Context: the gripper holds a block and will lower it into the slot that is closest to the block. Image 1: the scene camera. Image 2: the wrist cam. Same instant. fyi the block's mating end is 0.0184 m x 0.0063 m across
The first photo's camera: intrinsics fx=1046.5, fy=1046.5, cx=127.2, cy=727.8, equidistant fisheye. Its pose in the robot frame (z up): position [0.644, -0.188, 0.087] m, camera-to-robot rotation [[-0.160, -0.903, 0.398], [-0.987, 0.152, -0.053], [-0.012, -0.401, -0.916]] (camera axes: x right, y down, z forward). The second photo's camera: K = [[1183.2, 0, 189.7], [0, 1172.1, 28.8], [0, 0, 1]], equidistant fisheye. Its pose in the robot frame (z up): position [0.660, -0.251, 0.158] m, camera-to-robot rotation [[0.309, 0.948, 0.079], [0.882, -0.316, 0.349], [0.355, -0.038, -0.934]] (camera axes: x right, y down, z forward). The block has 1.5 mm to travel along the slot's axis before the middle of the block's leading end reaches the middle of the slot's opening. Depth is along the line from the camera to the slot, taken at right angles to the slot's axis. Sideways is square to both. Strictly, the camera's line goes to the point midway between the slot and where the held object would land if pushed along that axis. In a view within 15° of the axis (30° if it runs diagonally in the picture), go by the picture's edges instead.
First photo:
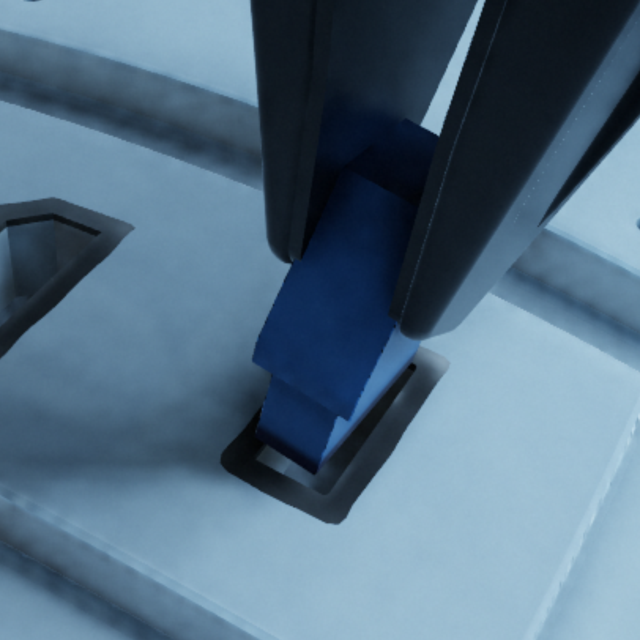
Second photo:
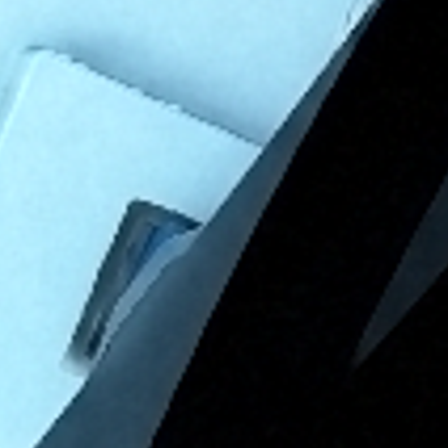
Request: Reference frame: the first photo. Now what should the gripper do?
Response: Tilt the block's rear end 5° left, pivoting on its leading end. Roll it 3° counterclockwise, as seen from its rear end. Then slide it straight in.
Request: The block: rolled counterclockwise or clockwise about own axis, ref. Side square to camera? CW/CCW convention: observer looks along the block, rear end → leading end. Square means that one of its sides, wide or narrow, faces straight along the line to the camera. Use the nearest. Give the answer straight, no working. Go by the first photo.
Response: clockwise
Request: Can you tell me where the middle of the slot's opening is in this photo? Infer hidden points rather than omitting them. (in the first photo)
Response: [339, 409]
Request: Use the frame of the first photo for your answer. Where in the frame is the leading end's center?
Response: [337, 396]
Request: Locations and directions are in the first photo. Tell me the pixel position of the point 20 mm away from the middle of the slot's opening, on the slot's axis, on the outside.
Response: [377, 242]
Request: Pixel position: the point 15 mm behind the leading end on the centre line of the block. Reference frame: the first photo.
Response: [381, 278]
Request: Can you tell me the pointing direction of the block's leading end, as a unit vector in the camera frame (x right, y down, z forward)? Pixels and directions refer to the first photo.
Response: [-0.07, 0.37, 0.92]
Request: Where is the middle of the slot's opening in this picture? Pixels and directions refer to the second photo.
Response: [137, 297]
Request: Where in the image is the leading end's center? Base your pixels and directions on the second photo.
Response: [144, 301]
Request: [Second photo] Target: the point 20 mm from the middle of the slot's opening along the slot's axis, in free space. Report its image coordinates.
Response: [193, 328]
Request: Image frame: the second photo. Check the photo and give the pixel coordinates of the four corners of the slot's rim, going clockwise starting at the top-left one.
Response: [140, 218], [190, 239], [134, 375], [82, 356]
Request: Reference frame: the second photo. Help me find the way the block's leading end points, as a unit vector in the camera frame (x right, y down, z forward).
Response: [-0.27, 0.05, 0.96]
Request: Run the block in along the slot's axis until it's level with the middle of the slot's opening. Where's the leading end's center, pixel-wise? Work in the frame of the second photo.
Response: [140, 299]
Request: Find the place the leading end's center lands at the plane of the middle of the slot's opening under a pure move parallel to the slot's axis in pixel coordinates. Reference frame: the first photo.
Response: [335, 406]
